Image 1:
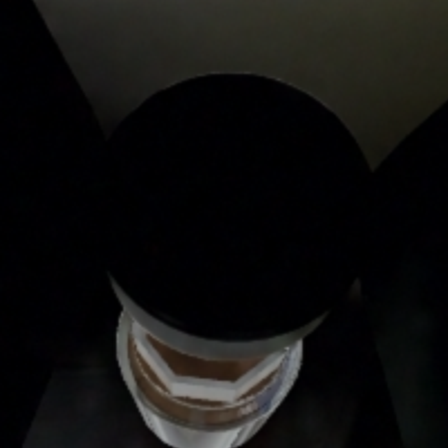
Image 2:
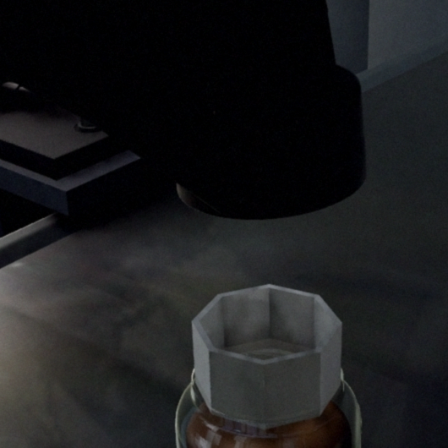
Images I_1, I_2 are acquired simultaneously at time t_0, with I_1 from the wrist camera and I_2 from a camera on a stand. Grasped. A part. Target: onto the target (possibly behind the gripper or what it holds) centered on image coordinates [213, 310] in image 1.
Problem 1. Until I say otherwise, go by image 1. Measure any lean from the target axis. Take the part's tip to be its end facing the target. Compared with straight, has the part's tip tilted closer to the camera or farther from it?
Farther from the camera.

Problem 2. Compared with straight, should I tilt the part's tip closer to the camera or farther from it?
Closer to the camera.

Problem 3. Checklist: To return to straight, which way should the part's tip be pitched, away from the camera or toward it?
The tip should be pitched 5° toward the camera.

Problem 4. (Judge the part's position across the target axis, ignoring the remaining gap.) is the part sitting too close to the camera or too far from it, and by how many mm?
too far from the camera, 2 mm

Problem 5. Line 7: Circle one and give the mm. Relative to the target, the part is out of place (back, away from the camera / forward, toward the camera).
Back, away from the camera, 2 mm
